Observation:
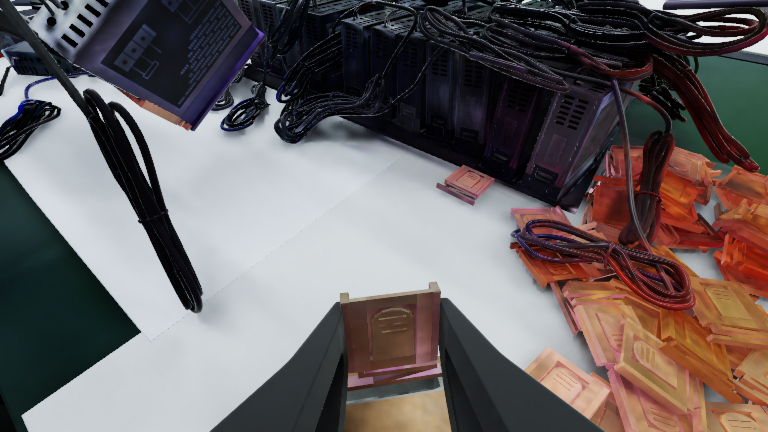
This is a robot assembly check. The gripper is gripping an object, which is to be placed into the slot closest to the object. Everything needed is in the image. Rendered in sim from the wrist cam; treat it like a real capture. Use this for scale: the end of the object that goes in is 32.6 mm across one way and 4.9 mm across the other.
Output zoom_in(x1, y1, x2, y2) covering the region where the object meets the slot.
zoom_in(290, 222, 500, 432)
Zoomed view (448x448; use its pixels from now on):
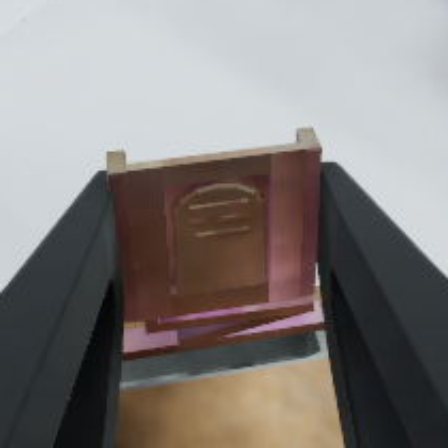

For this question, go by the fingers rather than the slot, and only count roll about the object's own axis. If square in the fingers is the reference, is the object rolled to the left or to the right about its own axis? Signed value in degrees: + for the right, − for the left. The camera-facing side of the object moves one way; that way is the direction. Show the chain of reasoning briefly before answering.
Across its leading end, its midline runs from x=114, y=351 to x=321, y=319
Square in the fingers, that would run from x=115, y=338 to x=324, y=332
So it's rolled about 8° to the right
Answer: +8

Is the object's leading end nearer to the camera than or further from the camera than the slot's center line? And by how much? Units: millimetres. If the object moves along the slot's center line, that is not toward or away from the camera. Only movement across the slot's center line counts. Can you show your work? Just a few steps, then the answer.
Leading end at x=219, y=335, slot at x=202, y=348
Gap along the axis ≈ 3.2 mm
Pushed straight in, it lands at x=220, y=349
Its miss has a component of 1.6 px nearer to the camera
Scale that way ≈ 5.59 px/mm
Offset = 1.6 / 5.59 = 0.3 mm
Answer: Nearer, 0.3 mm

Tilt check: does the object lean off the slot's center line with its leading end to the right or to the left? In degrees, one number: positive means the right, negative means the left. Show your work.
Leading end at x=219, y=335
30 mm back along its center line: x=215, y=184
If it were straight, that would be at x=214, y=184
The difference has a component of 0.9 px to the right
At about 7.26 px/mm, that's 0.9 / 7.26 = 0.1 mm
Its back end leans asin(0.1 / 30) = 0° that way
Answer: 0

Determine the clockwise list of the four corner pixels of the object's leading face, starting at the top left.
x=114, y=339, x=317, y=308, x=325, y=330, x=115, y=363

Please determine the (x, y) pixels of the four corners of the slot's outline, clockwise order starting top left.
x=85, y=341, x=306, y=308, x=322, y=355, x=85, y=393

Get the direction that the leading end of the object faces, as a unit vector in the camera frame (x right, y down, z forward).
[0.03, 0.90, 0.44]

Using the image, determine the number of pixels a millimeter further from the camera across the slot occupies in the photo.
5.6
